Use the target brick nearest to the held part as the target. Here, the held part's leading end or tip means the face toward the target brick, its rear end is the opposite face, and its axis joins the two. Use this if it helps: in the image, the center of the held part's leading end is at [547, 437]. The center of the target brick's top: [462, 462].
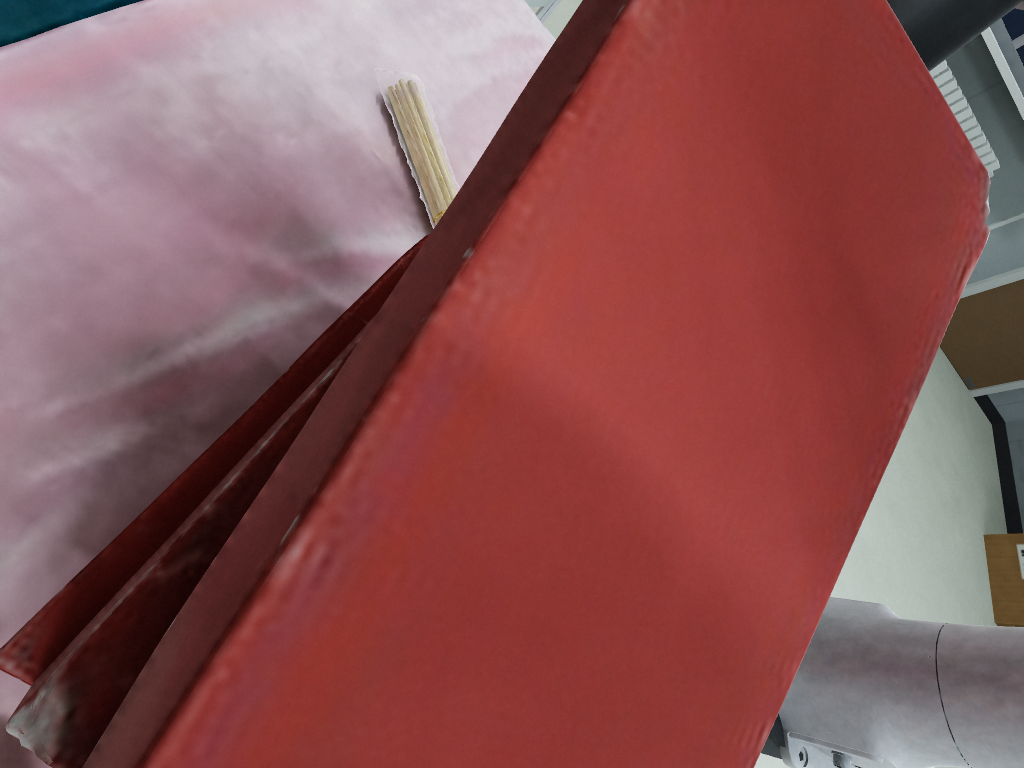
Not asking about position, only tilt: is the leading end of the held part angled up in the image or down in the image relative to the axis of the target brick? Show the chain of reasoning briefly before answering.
Leading end at [547, 437]
50 mm back along its center line: [665, 480]
If it were straight, that would be at [694, 394]
The difference has a component of 72.6 px down in the image
At about 4.85 px/mm, that's 72.6 / 4.85 = 15.0 mm
Its rear end leans asin(15.0 / 50) = 17° that way, so its leading end points up in the image
So: up

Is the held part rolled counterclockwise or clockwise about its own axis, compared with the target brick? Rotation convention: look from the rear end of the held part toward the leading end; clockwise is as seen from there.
counterclockwise

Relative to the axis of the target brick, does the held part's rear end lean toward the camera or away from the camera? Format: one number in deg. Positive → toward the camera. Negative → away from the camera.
16

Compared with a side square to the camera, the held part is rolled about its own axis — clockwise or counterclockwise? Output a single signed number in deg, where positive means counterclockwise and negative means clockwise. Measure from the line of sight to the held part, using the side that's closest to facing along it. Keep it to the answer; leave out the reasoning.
-11

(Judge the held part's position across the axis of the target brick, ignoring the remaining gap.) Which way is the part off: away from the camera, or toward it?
toward

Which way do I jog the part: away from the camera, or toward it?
away
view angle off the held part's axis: 30°
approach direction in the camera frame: [-0.58, 0.26, 0.77]
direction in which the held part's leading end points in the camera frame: [-0.42, -0.08, 0.91]
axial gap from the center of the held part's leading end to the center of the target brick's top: 50.2 mm
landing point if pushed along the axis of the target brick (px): [459, 462]
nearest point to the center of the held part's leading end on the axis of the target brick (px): [550, 436]
